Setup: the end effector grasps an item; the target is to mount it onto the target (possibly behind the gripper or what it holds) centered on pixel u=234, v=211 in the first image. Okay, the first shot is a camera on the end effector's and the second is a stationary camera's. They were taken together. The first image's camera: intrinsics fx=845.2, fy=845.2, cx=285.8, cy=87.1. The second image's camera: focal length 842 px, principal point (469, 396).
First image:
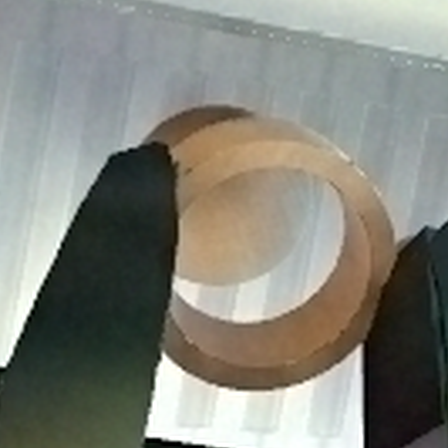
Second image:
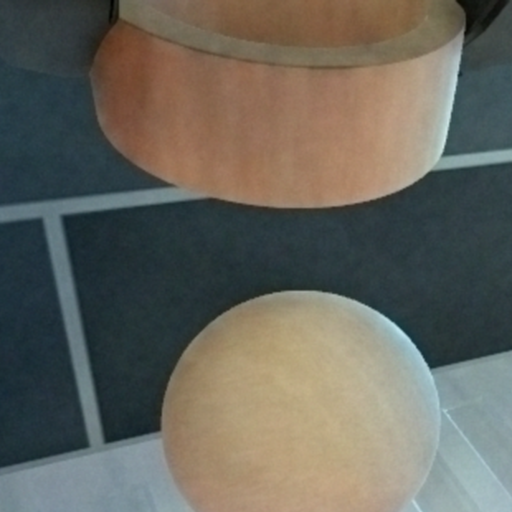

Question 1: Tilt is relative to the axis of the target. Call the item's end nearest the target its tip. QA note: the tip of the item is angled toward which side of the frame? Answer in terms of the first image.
Right

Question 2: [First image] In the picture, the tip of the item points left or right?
right

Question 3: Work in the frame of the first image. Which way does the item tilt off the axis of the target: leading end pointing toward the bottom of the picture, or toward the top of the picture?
up

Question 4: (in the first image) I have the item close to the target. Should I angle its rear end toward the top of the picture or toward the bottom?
Top

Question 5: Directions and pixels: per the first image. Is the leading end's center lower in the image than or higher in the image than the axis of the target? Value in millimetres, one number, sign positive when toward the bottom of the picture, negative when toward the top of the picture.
-2.4
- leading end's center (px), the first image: (252, 233)
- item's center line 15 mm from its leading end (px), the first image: (268, 268)
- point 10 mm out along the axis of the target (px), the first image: (243, 222)
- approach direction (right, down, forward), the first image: [-0.24, -0.07, 0.97]
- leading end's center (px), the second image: (278, 112)
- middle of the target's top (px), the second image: (302, 312)
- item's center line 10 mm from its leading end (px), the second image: (280, 30)
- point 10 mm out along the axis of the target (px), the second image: (302, 250)
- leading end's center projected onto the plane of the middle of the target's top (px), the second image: (281, 307)
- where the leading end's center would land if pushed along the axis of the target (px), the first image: (224, 200)

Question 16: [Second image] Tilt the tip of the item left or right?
Right

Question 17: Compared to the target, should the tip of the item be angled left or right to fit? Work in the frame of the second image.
Right.
